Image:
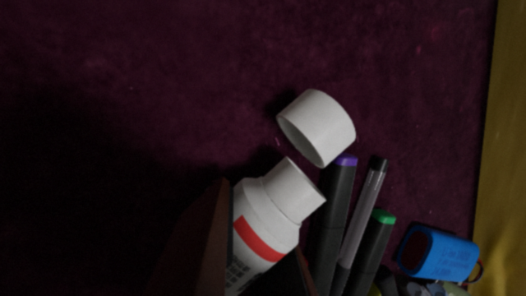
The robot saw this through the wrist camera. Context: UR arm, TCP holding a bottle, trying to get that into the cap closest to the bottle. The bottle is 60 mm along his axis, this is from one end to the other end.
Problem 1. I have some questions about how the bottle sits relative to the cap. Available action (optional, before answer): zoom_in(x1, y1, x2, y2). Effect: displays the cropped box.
zoom_in(190, 50, 420, 280)
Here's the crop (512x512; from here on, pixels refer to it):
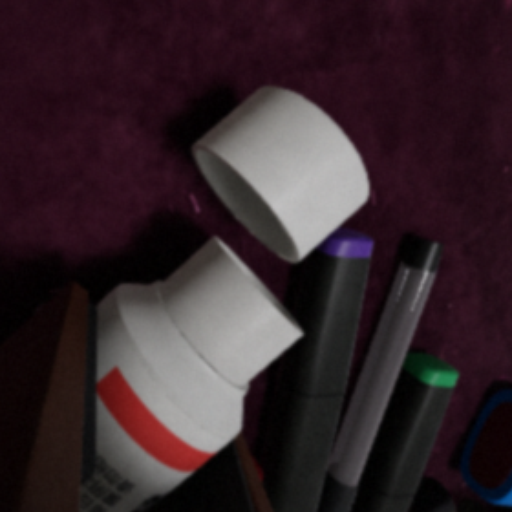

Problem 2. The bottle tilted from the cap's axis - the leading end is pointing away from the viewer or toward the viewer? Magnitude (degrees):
10° toward

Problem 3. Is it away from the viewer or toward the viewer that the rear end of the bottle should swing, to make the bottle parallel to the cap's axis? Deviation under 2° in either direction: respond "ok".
toward

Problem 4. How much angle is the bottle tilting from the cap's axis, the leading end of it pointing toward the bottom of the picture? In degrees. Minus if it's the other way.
-1

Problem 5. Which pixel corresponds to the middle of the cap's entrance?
[242, 204]

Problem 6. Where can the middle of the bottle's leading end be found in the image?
[257, 282]

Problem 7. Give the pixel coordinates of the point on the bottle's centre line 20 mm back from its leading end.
[182, 349]

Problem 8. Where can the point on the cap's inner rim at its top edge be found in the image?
[195, 154]

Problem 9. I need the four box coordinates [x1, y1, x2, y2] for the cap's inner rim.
[196, 149, 293, 257]

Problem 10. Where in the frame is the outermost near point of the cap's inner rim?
[251, 188]

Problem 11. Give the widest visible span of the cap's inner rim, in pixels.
142

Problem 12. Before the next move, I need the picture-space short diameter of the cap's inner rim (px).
30

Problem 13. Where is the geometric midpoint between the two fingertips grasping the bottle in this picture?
[114, 389]

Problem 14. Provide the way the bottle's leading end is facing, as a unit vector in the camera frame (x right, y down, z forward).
[0.73, -0.68, -0.11]

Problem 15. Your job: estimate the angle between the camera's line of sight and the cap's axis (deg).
78

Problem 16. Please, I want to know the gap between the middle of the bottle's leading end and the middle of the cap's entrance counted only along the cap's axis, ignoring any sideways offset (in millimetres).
7.9

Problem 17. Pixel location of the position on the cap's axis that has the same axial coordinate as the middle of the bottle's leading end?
[212, 230]

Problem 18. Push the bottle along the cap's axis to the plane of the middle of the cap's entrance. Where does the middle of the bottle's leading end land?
[288, 256]
